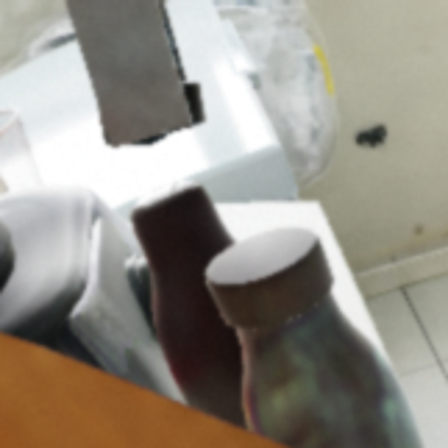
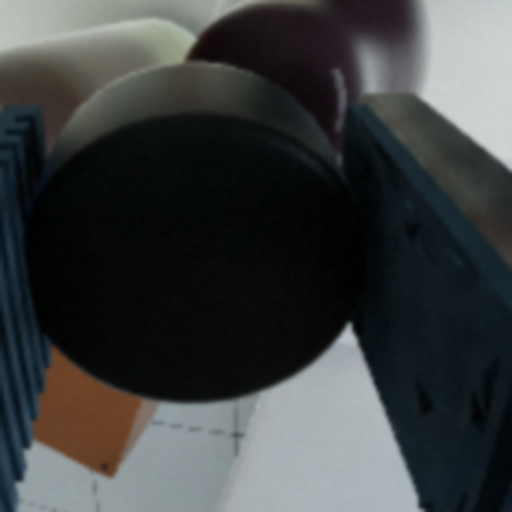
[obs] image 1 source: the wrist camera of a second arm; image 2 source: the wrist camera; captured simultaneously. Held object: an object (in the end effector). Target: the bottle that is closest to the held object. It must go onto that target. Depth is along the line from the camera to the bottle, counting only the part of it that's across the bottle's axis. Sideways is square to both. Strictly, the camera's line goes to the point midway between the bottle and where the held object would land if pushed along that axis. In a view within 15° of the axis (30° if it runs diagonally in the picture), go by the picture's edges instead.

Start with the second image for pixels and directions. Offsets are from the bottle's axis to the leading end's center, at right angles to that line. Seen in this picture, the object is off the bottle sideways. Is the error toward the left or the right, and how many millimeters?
Toward the left, 2.3 mm
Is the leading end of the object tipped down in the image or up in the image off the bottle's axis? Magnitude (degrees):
Up, 10 degrees
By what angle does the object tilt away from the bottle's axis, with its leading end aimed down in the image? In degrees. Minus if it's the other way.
-10
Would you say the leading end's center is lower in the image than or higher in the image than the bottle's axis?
Lower
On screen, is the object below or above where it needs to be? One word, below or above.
below
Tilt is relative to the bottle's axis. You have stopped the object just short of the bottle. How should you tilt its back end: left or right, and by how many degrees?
Left, 19°
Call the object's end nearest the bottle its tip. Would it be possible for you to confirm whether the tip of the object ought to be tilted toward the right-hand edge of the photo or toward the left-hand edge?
It ought to be tilted toward the right-hand edge.
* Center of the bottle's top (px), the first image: (162, 194)
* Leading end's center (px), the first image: (155, 133)
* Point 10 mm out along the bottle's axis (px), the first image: (151, 171)
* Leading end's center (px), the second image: (191, 202)
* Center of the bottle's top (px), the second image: (260, 103)
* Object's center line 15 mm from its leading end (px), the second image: (195, 284)
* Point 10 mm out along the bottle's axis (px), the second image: (242, 119)
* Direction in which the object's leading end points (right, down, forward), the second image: [-0.05, -0.38, 0.92]
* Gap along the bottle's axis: 23.1 mm
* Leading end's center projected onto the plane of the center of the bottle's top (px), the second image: (243, 149)
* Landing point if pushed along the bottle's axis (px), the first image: (181, 189)
